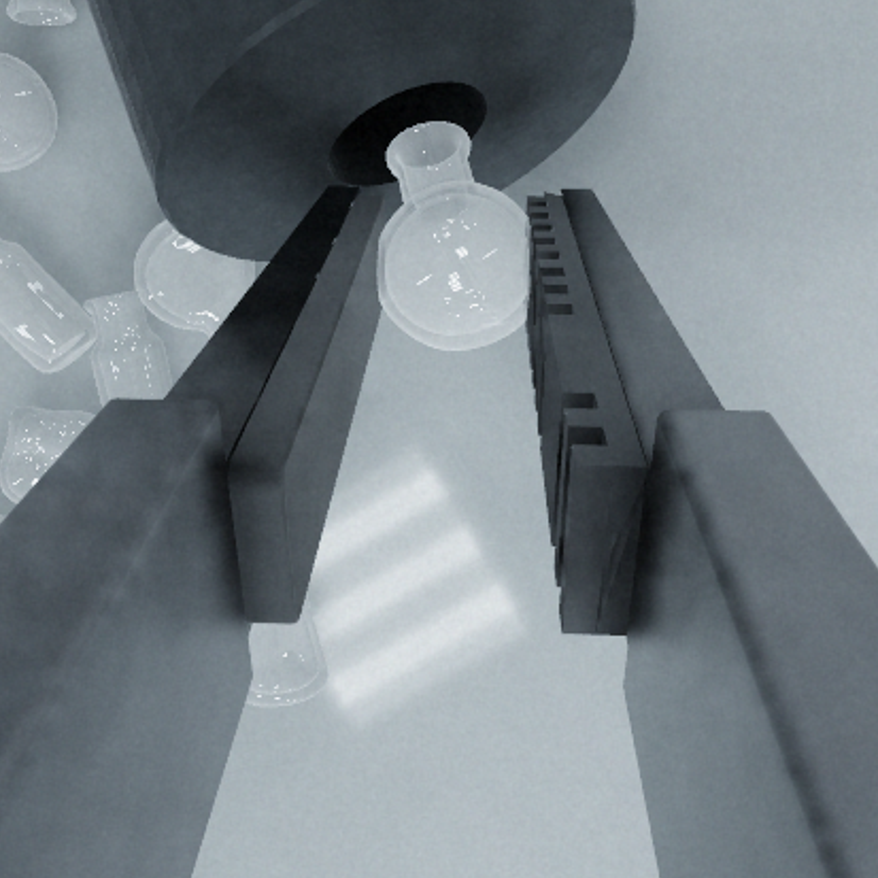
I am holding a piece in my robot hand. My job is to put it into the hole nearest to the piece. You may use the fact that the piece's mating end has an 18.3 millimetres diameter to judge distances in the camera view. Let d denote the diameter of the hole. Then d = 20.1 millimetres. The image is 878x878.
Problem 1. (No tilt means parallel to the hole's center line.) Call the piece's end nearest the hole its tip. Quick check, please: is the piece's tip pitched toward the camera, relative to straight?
No

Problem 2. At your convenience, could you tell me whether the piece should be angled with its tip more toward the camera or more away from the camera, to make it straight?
Toward

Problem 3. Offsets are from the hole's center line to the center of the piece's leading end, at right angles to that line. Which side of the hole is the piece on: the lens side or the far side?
the lens side

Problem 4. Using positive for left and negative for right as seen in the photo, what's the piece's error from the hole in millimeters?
-1.5 mm

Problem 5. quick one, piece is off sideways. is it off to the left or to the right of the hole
to the right

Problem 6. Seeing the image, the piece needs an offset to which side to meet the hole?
The left

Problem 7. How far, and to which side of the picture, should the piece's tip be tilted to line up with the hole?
9° to the left

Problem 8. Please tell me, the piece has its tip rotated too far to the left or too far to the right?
Too far to the right.
